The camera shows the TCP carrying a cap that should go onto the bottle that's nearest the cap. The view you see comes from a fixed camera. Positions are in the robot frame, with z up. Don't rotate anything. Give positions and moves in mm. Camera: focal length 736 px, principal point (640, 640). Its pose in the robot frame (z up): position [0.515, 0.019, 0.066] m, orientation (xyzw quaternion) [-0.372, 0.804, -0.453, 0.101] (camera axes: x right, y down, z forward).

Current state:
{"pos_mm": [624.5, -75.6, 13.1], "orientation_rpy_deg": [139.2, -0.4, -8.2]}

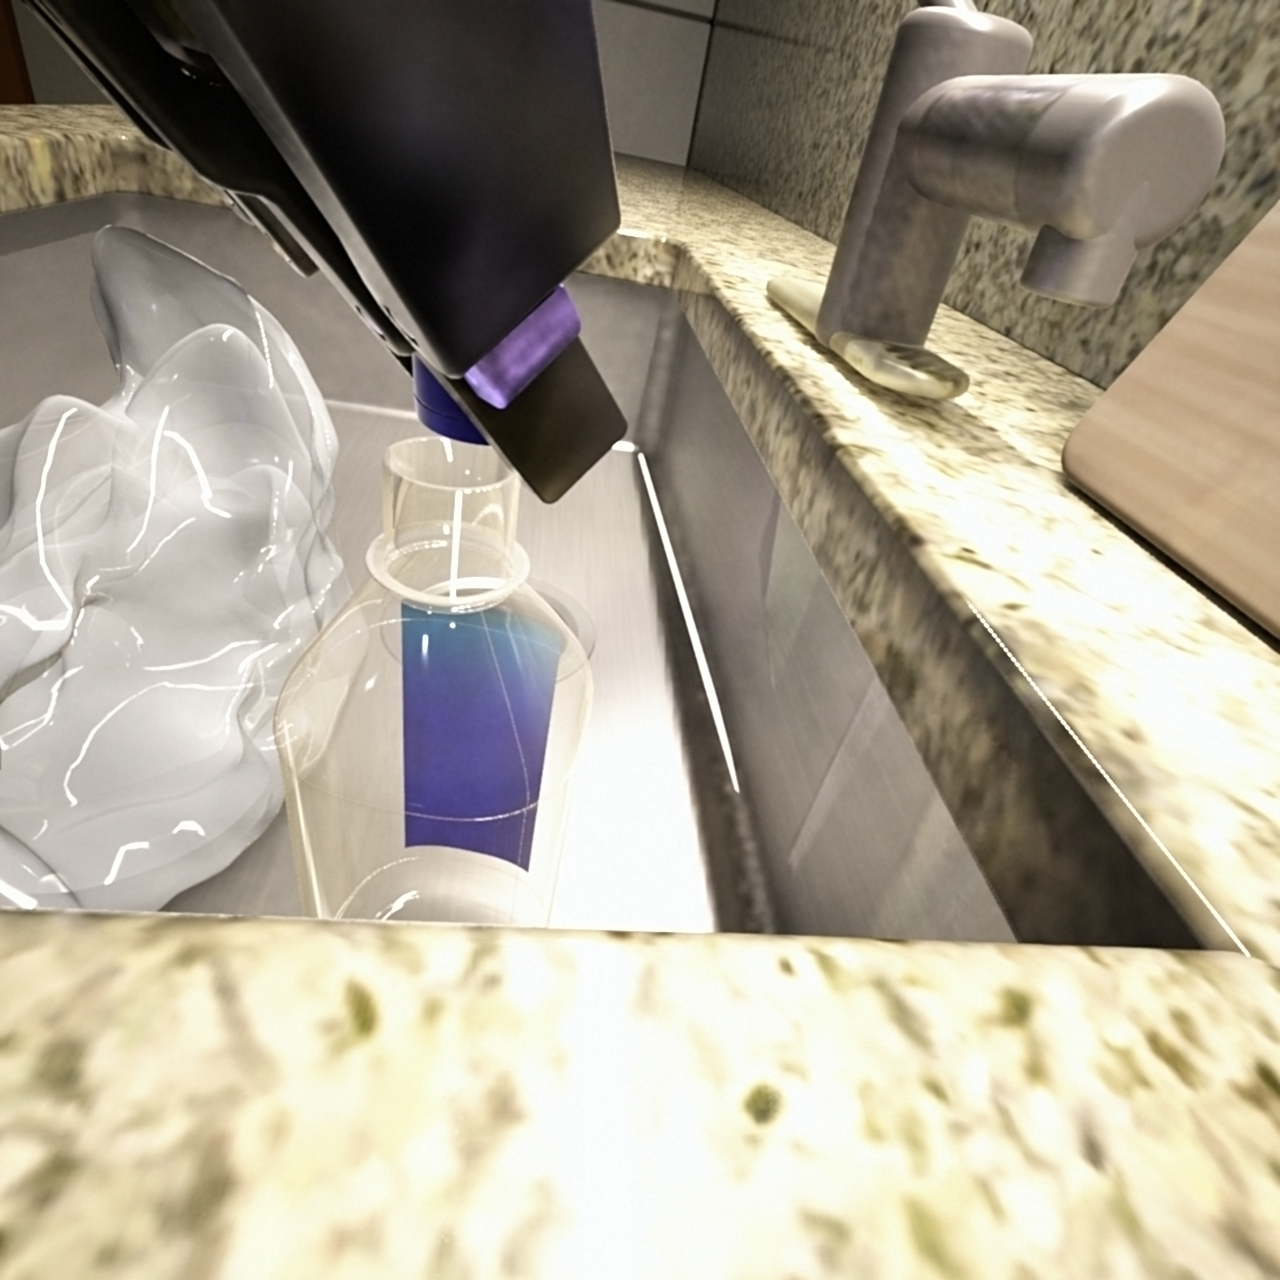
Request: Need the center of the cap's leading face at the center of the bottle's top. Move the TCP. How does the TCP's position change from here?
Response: [-0.8, 10.3, -7.9]
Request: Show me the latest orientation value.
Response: [139.2, -0.4, -8.2]
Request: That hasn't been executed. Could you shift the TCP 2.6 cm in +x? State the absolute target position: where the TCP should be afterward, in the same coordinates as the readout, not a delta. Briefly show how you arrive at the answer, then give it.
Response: Now at [624.5, -75.6, 13.1]
Move by [26.0, 0.0, 0.0]
x: 624.5 + 26.0 = 650.5
y: -75.6 + 0.0 = -75.6
z: 13.1 + 0.0 = 13.1
=> [650.5, -75.6, 13.1]
